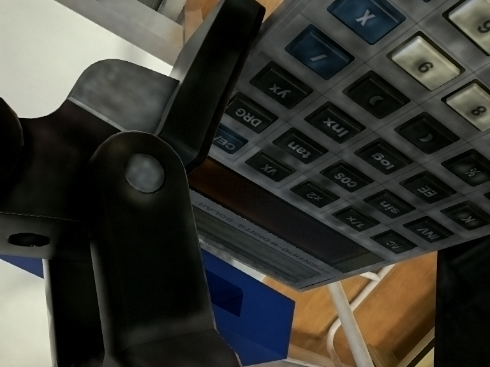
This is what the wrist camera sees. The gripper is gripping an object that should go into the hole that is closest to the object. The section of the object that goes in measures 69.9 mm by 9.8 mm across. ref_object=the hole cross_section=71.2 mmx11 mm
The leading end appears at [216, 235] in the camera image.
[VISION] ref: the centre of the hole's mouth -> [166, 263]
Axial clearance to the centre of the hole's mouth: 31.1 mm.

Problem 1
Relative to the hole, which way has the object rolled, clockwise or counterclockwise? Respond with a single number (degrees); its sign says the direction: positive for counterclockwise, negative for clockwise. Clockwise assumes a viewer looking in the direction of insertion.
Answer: 1
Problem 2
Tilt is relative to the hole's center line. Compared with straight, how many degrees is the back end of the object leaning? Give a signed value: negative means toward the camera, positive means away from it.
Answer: -6°
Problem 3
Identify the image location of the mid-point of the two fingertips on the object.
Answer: [375, 110]
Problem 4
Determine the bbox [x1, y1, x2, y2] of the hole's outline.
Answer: [69, 201, 245, 317]
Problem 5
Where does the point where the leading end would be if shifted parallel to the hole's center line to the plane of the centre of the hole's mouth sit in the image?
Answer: [165, 261]
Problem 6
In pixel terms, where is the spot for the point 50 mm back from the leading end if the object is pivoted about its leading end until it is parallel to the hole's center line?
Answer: [336, 174]
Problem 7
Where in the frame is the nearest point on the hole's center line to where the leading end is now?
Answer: [216, 237]
